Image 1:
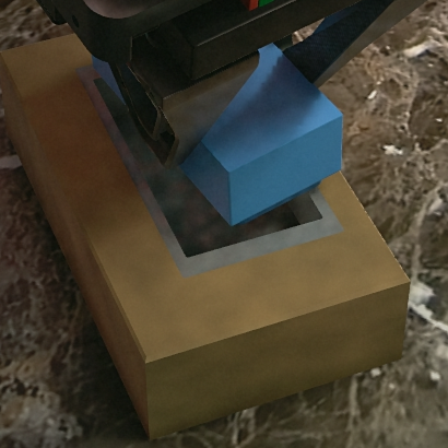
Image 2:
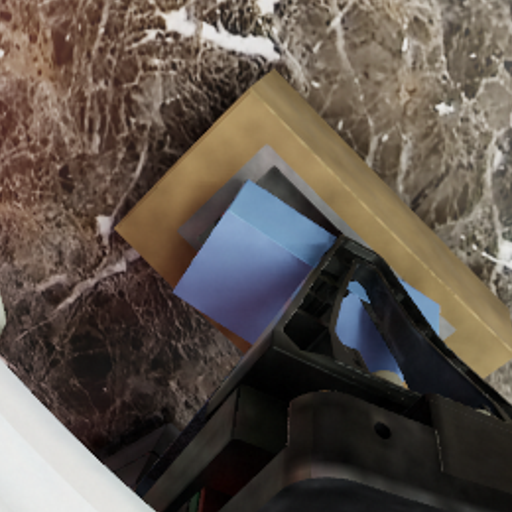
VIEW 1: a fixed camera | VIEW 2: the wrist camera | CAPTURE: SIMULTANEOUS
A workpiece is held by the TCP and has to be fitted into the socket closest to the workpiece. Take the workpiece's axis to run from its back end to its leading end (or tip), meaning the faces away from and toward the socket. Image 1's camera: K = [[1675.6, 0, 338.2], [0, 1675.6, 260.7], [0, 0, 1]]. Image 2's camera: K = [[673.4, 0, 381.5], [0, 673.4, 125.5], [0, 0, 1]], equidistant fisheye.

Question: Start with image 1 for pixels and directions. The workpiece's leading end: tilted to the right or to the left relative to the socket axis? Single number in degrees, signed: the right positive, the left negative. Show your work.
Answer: Leading end at (215, 131)
10 mm back along its center line: (213, 102)
If it were straight, that would be at (214, 100)
The difference has a component of 1.5 px to the left
At about 4.17 px/mm, that's 1.5 / 4.17 = 0.4 mm
Its back end leans asin(0.4 / 10) = 2° that way, so its leading end points to the right
So: 2
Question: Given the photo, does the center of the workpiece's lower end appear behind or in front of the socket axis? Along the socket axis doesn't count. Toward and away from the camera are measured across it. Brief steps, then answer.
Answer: Image 1: leading end at (215, 131), socket at (203, 146)
Image 2: leading end at (318, 273), socket at (315, 283)
Let g be the gap along the axis, d the offset away from image 1's camera, and s the offset to the right in image 1
s ≈ 2.7 mm
In image 1 it looks 3.7 mm out along the axis: 0.73 g + 0.69 d = 3.7
In image 2 it looks -2.9 mm out along the axis: 0.5 g - 0.65 d - 0.57 s = -2.9
Solving: g = 1.8 mm, d = 3.5 mm
So: Behind
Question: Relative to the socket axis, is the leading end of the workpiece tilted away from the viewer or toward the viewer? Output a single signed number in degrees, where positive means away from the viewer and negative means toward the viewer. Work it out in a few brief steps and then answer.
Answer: If it were straight, the workpiece would be seen about 47° from end-on
It's seen about 44° from end-on
Its back end leans 47 - 44 = 3° toward the viewer, so its leading end points away from the viewer
So: 3
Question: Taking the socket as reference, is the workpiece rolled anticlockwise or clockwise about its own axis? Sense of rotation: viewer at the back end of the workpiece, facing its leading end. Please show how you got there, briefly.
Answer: Across its leading end, its midline runs from (168, 153) to (260, 109)
Matched to the socket, that would run from (164, 147) to (264, 115)
So it's rolled about 11° anticlockwise
So: Anticlockwise
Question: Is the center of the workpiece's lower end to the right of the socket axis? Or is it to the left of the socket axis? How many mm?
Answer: Right, 2.7 mm
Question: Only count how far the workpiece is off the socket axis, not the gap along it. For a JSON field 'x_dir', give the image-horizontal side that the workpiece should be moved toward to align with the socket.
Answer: left
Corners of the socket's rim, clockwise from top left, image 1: (92, 79), (219, 47), (323, 218), (186, 258)
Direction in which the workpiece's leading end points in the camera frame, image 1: [-0.02, 0.63, 0.78]
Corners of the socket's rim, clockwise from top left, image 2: (196, 238), (274, 164), (436, 324), (353, 384)
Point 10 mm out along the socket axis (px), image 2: (309, 300)
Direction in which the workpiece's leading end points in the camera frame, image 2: [0.08, -0.33, 0.94]
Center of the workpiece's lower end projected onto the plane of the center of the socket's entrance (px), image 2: (319, 270)
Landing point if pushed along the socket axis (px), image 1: (215, 136)
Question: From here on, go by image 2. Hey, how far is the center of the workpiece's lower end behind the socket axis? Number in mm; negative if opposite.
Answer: -4.4
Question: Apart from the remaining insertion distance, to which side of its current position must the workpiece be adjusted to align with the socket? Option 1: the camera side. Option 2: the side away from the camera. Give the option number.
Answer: 2
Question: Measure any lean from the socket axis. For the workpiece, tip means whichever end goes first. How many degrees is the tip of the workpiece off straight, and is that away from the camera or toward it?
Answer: 4°, toward the camera
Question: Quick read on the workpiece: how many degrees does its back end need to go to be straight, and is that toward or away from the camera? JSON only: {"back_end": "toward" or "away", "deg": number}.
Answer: {"back_end": "toward", "deg": 4}
